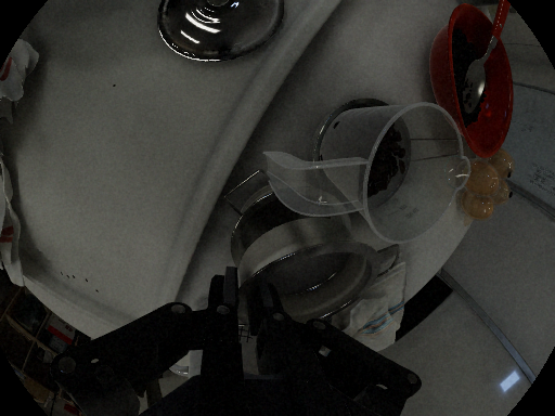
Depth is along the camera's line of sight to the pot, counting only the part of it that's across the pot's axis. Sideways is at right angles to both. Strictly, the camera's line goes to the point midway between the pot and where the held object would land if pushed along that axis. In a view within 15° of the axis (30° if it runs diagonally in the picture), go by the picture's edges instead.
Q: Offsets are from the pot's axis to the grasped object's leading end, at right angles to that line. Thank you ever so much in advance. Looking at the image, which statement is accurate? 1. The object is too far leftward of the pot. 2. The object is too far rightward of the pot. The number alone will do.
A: 1
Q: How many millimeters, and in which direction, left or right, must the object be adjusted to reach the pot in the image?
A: 2 mm, right
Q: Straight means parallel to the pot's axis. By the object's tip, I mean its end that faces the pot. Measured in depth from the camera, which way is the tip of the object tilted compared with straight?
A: Toward the camera
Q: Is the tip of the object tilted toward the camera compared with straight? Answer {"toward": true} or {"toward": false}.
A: {"toward": true}
